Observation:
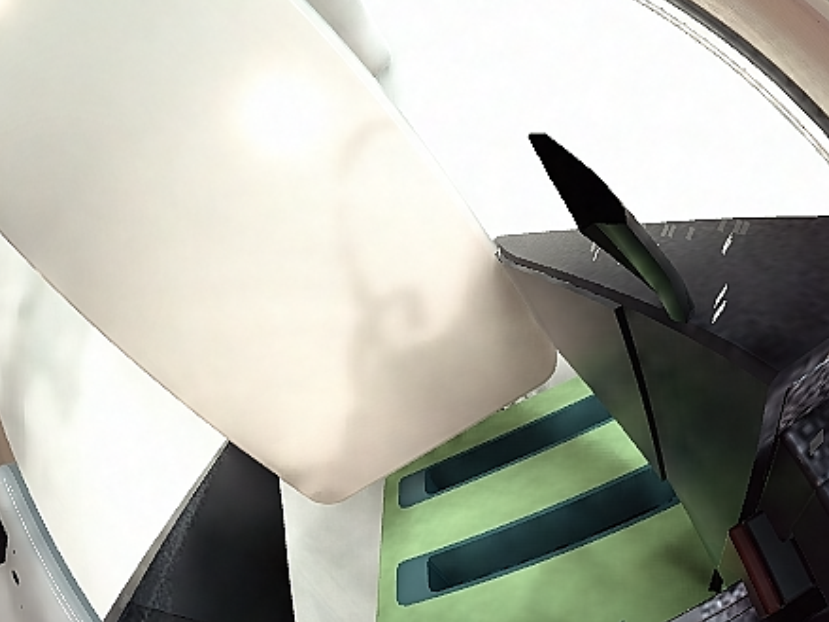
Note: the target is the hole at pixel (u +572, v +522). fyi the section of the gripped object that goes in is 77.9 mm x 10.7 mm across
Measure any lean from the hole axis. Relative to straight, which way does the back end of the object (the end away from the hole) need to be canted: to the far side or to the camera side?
Far side
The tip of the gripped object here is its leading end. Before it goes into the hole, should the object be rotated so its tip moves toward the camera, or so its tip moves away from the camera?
It should be rotated so its tip moves toward the camera.
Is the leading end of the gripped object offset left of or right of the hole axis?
Left
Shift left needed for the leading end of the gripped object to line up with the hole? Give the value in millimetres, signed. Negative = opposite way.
-19
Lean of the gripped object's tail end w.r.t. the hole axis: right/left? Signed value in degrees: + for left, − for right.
8
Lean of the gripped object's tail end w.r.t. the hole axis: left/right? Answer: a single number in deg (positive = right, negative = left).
-8
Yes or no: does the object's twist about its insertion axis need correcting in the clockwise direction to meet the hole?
Yes
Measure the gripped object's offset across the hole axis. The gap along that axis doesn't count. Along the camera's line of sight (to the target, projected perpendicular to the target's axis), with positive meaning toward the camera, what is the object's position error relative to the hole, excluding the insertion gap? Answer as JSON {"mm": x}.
{"mm": -30}
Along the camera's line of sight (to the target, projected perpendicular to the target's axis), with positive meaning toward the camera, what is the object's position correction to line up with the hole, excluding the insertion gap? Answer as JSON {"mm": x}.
{"mm": 30}
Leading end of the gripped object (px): (434, 437)
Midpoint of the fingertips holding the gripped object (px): (363, 349)
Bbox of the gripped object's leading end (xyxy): [335, 356, 559, 509]
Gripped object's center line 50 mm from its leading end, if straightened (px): (327, 277)
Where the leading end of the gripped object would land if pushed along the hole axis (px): (469, 489)
